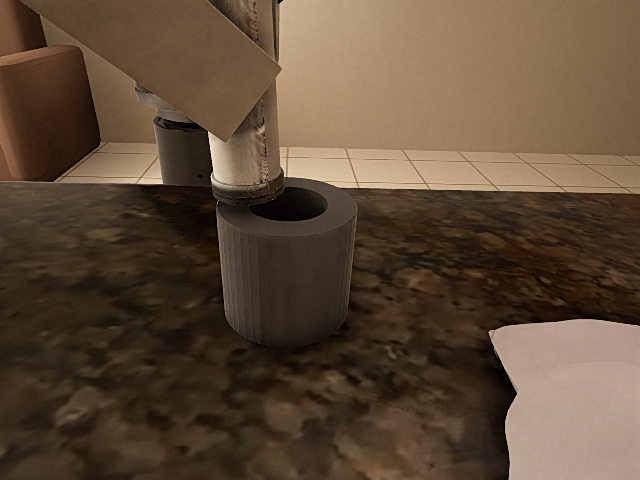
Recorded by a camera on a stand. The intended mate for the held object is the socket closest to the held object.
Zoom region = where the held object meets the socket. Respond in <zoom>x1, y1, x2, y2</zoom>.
<zoom>10, 0, 390, 380</zoom>
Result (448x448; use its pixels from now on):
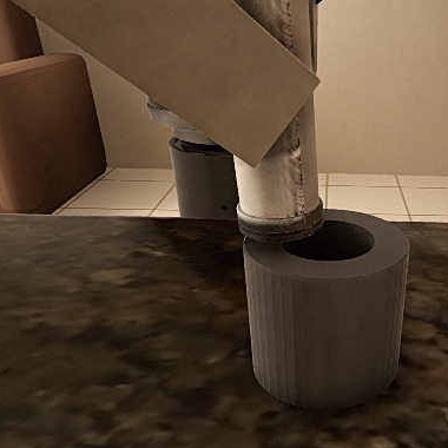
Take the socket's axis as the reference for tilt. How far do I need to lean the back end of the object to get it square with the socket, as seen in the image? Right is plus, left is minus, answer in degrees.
3°
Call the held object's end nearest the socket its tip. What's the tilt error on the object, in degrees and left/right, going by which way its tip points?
3° right
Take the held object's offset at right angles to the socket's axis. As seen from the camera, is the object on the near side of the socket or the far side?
far
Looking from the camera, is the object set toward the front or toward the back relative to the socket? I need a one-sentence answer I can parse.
It is set toward the back.
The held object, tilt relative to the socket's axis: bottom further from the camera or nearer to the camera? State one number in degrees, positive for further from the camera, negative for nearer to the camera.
0
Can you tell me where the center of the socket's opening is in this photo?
(327, 238)
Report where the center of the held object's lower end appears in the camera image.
(282, 225)
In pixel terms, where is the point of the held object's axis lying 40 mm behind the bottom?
(264, 41)
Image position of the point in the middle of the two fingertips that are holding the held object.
(265, 98)
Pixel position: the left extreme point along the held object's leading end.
(239, 227)
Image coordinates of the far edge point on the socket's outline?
(325, 220)
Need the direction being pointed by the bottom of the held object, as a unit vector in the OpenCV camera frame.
[0.01, 0.86, 0.51]
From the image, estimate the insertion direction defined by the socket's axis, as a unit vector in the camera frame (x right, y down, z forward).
[-0.04, 0.87, 0.50]
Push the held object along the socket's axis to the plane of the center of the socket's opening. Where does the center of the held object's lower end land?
(282, 234)
